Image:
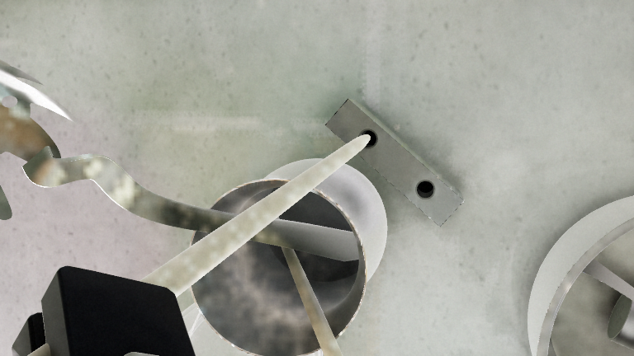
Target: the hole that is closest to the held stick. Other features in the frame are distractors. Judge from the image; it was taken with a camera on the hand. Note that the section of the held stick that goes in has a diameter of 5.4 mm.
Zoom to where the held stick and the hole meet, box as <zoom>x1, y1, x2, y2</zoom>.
<zoom>320, 80, 420, 180</zoom>
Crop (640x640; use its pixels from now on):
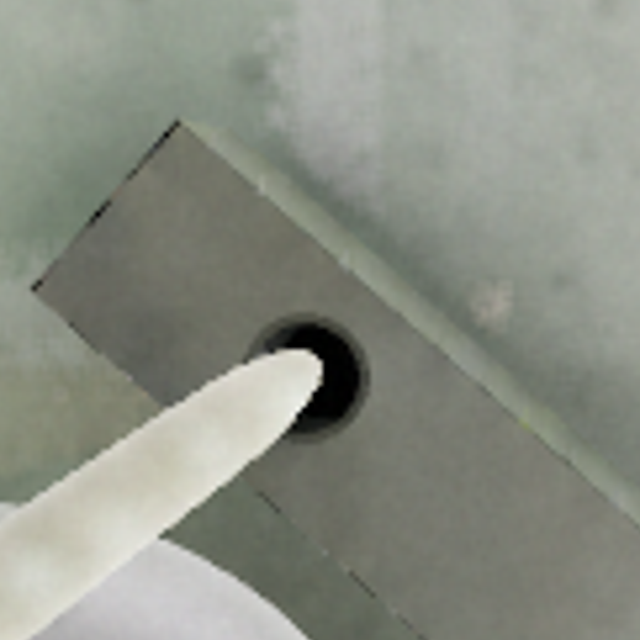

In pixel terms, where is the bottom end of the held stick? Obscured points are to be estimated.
[304, 367]

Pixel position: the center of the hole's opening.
[304, 378]

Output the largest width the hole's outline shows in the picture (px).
110 px

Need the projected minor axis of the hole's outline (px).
107 px

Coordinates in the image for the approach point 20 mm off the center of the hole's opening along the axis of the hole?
[286, 385]

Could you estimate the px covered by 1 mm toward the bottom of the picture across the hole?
11.3

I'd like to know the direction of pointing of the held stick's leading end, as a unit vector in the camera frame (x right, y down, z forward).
[0.28, -0.21, 0.94]

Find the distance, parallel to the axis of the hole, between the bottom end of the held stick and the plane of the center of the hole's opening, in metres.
Unclear from nearly end-on: roughly 0.0880 to 0.1330 m. A side view would help.

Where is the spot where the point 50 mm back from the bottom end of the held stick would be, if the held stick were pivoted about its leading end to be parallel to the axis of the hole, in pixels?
[232, 392]

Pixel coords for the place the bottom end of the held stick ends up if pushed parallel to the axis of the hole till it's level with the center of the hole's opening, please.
[405, 332]

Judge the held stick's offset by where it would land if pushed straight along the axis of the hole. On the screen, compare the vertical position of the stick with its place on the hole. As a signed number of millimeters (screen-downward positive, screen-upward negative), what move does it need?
+4.1 mm

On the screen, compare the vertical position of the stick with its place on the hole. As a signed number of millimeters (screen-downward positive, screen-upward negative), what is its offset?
-4.1 mm

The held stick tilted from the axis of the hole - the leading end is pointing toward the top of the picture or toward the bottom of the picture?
up

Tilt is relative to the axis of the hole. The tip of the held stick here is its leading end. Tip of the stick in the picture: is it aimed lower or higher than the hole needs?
higher

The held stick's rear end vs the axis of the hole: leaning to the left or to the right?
left
